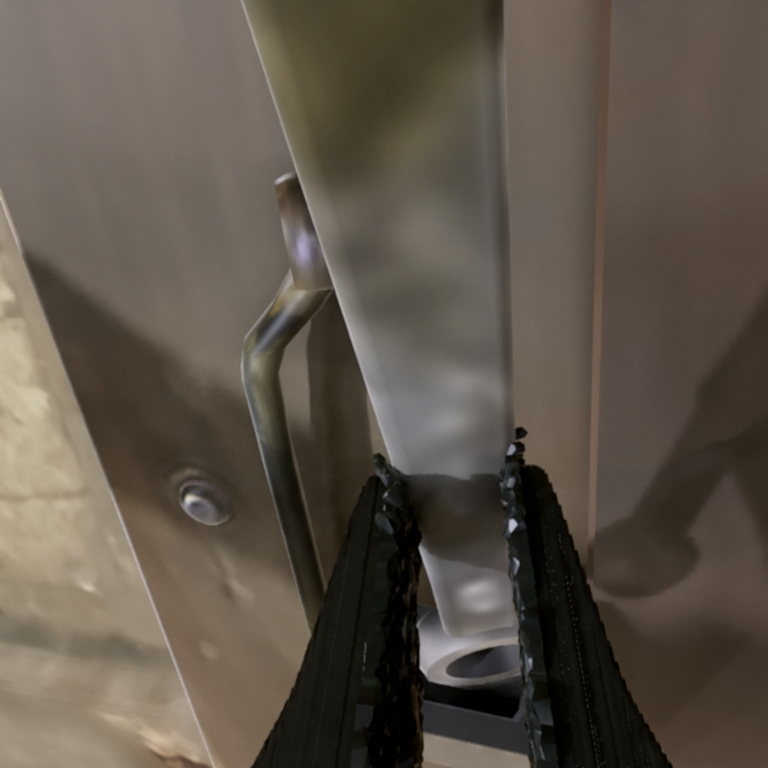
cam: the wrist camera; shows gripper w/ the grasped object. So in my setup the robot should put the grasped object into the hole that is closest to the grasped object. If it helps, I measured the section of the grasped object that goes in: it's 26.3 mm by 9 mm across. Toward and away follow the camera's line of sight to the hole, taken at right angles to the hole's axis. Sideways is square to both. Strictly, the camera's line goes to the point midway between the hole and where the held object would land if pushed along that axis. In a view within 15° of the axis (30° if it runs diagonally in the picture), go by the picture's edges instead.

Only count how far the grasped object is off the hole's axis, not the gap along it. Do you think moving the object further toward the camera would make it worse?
Yes
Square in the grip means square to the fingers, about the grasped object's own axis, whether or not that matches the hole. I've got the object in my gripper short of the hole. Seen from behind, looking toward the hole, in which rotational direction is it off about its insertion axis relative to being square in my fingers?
Counter-clockwise
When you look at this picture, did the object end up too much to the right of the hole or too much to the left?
right
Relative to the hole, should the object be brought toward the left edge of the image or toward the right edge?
It should be brought toward the left edge.
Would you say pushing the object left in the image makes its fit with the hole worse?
No
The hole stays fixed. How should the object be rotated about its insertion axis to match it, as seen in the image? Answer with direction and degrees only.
clockwise 24.4 degrees
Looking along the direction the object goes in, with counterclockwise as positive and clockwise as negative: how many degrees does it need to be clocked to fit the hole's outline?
-24.4°
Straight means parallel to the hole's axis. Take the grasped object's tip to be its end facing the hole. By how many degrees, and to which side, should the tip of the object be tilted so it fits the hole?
3.4° to the right
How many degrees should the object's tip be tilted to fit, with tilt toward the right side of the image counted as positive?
3.4°
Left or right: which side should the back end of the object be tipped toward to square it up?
Left
